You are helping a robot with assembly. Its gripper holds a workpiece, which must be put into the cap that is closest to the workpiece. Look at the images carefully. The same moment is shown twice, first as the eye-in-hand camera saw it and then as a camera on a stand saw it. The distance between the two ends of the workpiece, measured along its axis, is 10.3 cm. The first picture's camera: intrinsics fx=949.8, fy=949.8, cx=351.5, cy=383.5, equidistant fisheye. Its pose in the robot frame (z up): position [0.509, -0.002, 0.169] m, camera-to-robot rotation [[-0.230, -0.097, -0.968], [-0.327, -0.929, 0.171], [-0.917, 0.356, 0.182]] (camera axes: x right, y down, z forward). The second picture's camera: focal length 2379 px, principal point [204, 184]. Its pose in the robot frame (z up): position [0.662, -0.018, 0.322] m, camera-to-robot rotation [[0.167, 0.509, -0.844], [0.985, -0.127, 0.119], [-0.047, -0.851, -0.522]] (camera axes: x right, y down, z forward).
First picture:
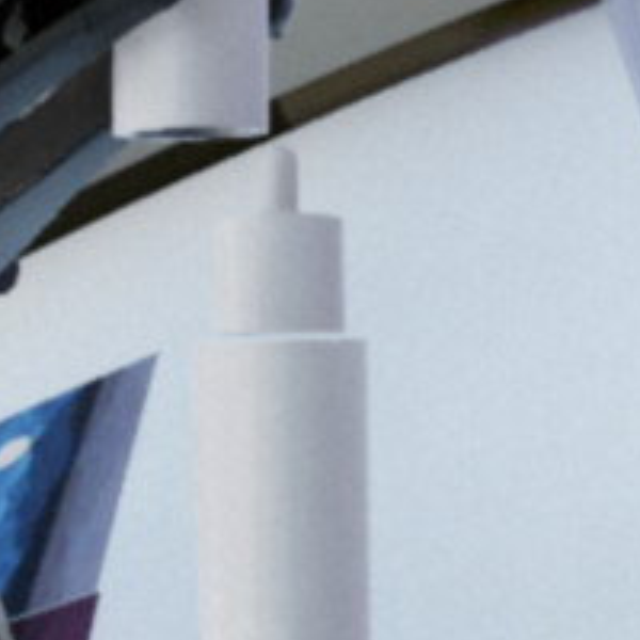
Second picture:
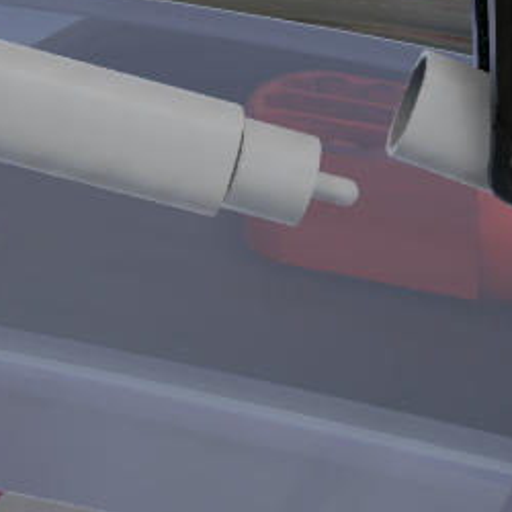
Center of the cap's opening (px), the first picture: [191, 133]
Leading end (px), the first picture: [279, 144]
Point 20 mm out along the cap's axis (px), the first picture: [195, 355]
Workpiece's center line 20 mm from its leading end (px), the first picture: [281, 395]
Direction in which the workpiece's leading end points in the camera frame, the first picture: [-0.01, -1.00, -0.04]
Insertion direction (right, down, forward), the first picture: [-0.01, -0.98, -0.18]
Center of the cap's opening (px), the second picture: [408, 102]
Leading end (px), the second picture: [357, 195]
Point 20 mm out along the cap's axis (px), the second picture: [242, 40]
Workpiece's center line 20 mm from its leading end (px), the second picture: [187, 150]
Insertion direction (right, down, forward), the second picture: [0.94, 0.35, 0.08]
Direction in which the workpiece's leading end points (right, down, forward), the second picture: [0.95, 0.25, 0.18]
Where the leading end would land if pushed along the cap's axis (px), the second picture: [372, 201]
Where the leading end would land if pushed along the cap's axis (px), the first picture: [279, 122]

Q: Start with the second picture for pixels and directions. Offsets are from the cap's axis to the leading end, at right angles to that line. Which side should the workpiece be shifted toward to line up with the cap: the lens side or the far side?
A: the far side

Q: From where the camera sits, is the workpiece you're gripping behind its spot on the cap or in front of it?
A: In front

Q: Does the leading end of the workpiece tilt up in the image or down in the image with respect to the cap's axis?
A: Up

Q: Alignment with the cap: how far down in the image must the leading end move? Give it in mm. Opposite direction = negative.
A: -11.8

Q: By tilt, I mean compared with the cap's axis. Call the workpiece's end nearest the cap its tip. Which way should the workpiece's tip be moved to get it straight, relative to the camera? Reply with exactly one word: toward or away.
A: toward

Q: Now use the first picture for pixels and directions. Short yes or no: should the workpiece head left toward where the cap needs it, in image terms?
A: Yes
